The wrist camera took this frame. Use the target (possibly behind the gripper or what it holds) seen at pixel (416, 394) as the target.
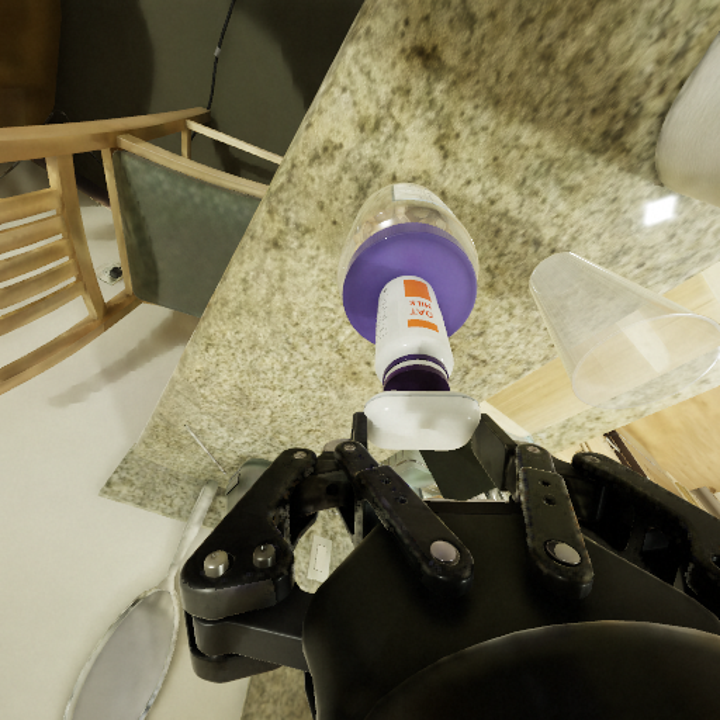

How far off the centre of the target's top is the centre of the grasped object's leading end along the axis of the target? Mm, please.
10 mm
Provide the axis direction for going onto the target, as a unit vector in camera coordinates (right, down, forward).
[0.06, -0.65, 0.76]
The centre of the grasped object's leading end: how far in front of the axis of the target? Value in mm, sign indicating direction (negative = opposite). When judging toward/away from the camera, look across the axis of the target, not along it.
0
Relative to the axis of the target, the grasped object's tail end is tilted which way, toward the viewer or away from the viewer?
away
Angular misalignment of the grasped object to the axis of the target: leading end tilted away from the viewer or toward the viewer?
toward
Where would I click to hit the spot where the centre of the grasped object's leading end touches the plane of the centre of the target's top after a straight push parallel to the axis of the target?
(416, 394)
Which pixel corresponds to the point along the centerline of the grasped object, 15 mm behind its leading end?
(420, 431)
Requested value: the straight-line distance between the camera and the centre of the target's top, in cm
18.1 cm
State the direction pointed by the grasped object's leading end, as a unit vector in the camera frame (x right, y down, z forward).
[0.03, -0.76, 0.65]
